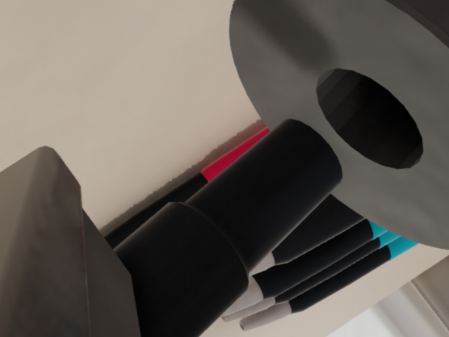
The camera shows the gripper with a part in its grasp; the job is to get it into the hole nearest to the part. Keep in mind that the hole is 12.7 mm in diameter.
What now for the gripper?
Tilt the part's back end 5 degrees to the right, pivoting on its leading end. Move the part 2.0 mm to the right and 2.1 mm away from the viewer. Then slide it straight in.
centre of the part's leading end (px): (309, 153)
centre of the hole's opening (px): (368, 119)
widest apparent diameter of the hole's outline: 130 px
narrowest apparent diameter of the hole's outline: 67 px
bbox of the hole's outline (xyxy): [316, 68, 422, 168]
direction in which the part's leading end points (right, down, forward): [0.68, -0.60, 0.43]
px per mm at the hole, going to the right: 10.2
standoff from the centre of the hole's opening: 8.1 mm
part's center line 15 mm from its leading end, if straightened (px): (207, 265)
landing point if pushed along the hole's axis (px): (360, 98)
